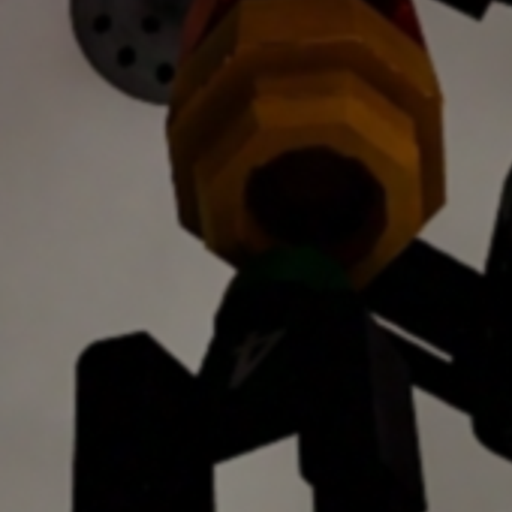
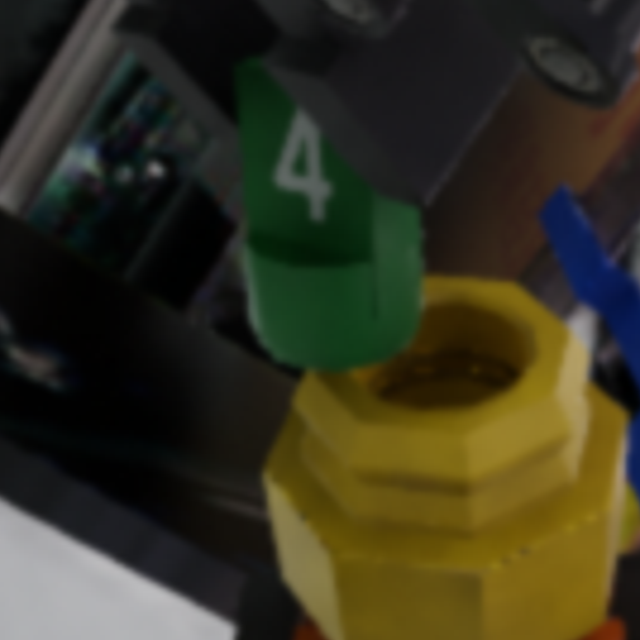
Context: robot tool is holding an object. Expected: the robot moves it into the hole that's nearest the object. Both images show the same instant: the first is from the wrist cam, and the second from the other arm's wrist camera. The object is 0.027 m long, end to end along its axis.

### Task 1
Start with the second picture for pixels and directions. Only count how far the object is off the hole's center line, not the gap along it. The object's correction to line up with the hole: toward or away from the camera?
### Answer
Away
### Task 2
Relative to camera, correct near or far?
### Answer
Far
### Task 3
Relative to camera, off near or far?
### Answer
Near
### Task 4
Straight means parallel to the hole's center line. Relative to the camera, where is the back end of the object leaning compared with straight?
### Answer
Away from the camera
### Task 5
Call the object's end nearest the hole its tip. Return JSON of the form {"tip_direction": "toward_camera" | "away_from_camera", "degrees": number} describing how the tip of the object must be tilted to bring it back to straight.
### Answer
{"tip_direction": "away_from_camera", "degrees": 11}
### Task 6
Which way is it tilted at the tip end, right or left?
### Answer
left
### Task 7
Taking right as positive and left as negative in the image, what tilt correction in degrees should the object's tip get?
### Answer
3°
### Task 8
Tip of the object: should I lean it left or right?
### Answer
Right.
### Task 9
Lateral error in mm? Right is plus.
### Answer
-9.8 mm
